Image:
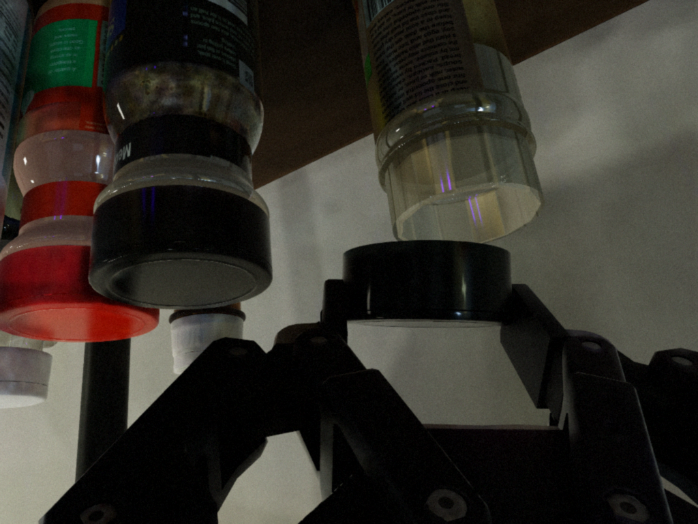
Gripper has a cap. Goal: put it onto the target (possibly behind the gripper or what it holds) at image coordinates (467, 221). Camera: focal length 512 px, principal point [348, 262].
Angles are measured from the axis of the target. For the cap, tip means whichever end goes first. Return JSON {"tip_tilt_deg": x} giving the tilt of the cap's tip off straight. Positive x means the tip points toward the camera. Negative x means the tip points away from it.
{"tip_tilt_deg": 10}

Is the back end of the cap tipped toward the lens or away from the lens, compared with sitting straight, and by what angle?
Away from the lens, 10°

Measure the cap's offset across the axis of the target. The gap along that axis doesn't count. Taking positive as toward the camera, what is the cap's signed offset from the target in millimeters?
+4.2 mm

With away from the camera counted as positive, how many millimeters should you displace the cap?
4.2 mm

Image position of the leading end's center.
[424, 256]

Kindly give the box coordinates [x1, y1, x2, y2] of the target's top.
[397, 184, 541, 249]

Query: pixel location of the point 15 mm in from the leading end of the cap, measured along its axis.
[424, 302]

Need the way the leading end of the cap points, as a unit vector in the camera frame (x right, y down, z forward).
[0.02, -0.99, 0.16]

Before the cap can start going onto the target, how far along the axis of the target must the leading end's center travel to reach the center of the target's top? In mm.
11.3 mm

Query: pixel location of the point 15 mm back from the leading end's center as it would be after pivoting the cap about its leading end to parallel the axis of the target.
[432, 300]

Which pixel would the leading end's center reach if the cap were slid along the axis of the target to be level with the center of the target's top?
[419, 225]
